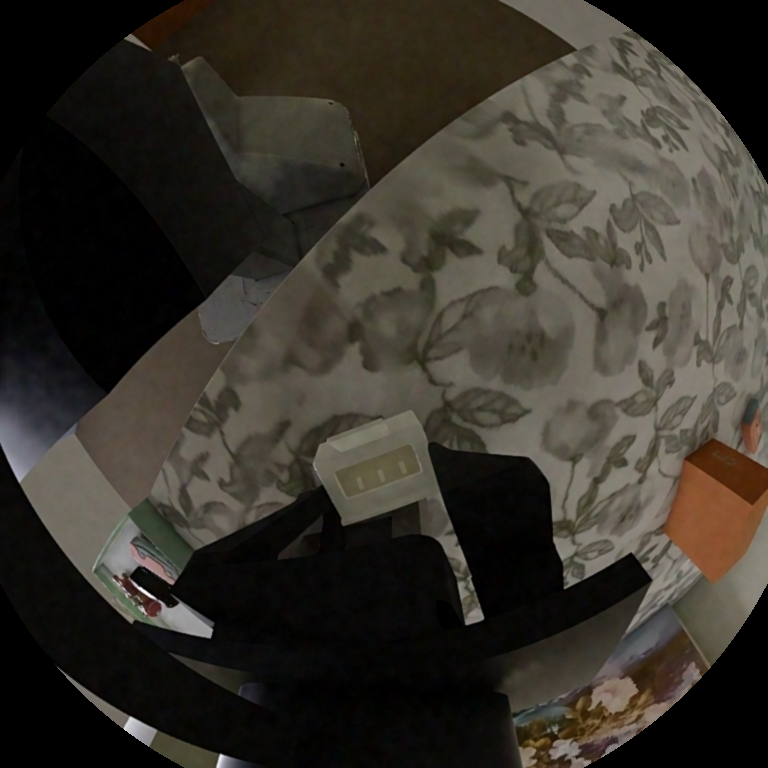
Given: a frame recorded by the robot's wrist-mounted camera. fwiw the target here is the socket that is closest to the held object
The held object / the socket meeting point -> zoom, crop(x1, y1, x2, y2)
crop(220, 280, 600, 660)
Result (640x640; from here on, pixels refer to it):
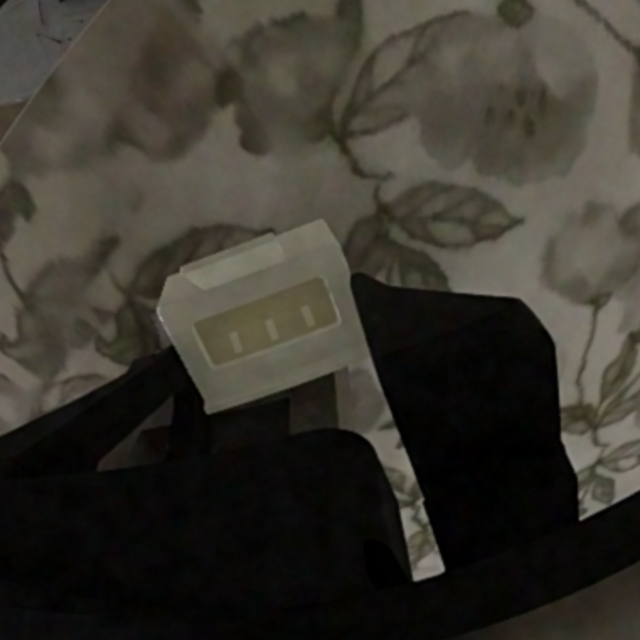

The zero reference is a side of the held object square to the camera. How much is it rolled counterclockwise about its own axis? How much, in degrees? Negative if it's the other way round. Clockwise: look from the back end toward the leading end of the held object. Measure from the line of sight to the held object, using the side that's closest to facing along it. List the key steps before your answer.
Across its leading end, its midline runs from [208, 391] to [368, 333]
Square to the camera, that would run from [208, 396] to [365, 329]
So it's rolled about 7° clockwise
Final answer: -7

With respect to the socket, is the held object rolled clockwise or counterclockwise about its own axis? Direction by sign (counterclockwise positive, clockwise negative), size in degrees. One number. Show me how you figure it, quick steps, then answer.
Across its leading end, its midline runs from [208, 391] to [368, 333]
Matched to the socket, that would run from [209, 384] to [370, 339]
So it's rolled about 8° counterclockwise
Final answer: 8

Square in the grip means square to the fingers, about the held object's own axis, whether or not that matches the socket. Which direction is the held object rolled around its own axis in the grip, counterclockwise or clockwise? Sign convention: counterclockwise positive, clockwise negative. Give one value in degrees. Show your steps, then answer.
Across its leading end, its midline runs from [208, 391] to [368, 333]
Square in the fingers, that would run from [209, 384] to [370, 339]
So it's rolled about 8° counterclockwise
Final answer: 8
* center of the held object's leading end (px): [287, 364]
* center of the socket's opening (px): [203, 446]
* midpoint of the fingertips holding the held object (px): [275, 327]
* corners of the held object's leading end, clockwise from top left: [210, 369], [358, 315], [379, 354], [206, 415]
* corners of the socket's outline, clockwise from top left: [139, 430], [291, 396], [288, 463], [113, 491]
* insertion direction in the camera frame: [0.36, 0.91, 0.19]
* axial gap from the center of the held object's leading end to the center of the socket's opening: 12.6 mm
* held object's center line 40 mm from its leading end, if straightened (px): [232, 240]
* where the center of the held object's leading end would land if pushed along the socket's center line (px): [302, 397]
